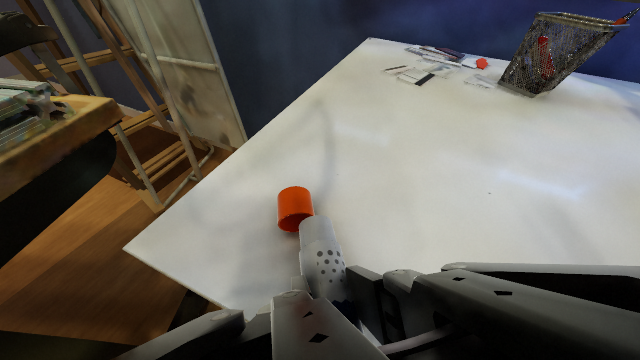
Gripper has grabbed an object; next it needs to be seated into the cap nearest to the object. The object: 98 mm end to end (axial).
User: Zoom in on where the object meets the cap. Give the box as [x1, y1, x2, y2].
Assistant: [240, 150, 400, 310]
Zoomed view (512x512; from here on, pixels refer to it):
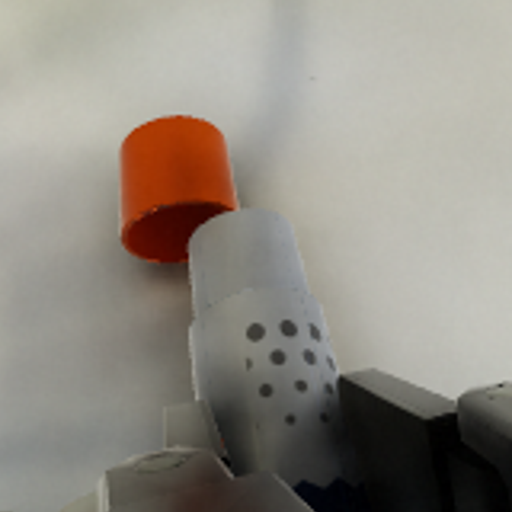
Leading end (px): [241, 242]
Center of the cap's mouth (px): [182, 234]
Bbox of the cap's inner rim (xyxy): [126, 204, 236, 261]
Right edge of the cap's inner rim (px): [237, 225]
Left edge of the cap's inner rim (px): [126, 243]
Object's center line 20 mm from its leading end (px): [257, 327]
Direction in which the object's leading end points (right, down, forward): [-0.17, -0.66, 0.73]
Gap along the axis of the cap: 4.8 mm
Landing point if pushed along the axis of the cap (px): [238, 223]
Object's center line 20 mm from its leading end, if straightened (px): [256, 331]
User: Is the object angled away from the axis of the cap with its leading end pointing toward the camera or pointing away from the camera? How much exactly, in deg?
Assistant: 6 degrees away
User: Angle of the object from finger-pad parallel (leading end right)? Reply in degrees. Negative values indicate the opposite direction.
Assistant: +1
